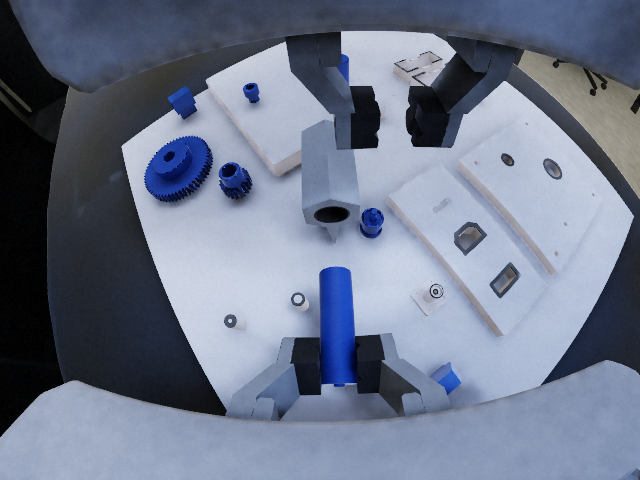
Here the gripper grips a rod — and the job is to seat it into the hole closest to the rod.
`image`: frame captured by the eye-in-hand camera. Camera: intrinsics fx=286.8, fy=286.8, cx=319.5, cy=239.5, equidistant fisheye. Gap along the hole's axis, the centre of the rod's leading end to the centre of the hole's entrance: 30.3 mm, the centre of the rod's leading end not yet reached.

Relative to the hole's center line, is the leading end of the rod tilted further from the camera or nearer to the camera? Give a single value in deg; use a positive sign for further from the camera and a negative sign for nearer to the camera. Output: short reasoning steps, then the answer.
If it were straight, the rod would be seen about 74° from end-on
It's seen about 64° from end-on
Its back end leans 74 - 64 = 10° nearer to the camera, so its leading end points further from the camera
Answer: 10

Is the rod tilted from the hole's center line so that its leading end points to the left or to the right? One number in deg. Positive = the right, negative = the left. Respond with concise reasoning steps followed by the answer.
Leading end at (335, 272)
50 mm back along its center line: (338, 385)
If it were straight, that would be at (340, 384)
The difference has a component of 1.8 px to the left
At about 2.46 px/mm, that's 1.8 / 2.46 = 0.7 mm
Its back end leans asin(0.7 / 50) = 1° that way, so its leading end points to the right
Answer: 1

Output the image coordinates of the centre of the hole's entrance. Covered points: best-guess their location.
(331, 215)

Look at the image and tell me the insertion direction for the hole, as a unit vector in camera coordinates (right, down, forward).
[-0.04, -0.92, 0.38]

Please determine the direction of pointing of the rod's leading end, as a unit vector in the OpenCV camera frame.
[-0.01, -0.85, 0.53]

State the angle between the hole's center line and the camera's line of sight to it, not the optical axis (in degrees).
63

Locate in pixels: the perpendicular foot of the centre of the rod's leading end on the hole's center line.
(335, 273)

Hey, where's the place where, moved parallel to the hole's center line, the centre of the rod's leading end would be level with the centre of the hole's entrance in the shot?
(331, 213)

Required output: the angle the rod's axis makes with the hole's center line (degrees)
10
